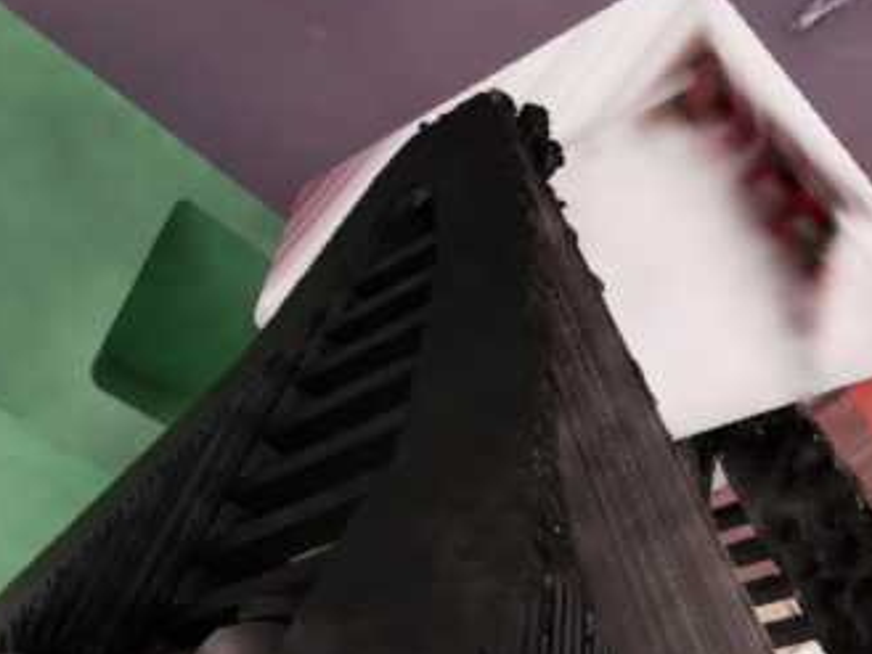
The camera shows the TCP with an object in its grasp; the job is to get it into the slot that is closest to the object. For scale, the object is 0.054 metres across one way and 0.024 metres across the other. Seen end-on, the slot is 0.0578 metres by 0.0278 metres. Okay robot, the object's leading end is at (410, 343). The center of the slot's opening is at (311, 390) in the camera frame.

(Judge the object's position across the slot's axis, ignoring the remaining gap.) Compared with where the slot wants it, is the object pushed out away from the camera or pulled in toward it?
Pushed out
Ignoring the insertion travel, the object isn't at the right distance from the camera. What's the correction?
Bring it closer to the camera.
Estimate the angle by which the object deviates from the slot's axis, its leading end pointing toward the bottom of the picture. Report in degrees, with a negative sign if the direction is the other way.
-1
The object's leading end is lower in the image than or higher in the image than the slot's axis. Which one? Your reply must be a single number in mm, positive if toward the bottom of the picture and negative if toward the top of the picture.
0
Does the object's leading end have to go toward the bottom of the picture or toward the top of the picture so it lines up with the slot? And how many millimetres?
0 mm
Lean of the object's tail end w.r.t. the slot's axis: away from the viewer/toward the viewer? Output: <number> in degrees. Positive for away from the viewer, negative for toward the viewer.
-3
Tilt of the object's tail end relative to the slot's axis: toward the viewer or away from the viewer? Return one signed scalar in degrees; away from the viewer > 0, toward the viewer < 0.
-3
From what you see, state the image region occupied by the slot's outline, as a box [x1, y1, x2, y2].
[83, 193, 461, 580]
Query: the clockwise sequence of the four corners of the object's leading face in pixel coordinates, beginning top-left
(297, 184), (528, 357), (516, 495), (243, 325)
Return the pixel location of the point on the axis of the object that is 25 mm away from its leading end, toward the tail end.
(539, 286)
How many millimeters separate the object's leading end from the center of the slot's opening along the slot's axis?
5 mm
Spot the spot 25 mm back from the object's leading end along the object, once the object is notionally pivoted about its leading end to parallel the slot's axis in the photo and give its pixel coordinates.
(542, 282)
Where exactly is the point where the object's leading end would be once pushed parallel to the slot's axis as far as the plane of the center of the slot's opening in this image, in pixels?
(384, 355)
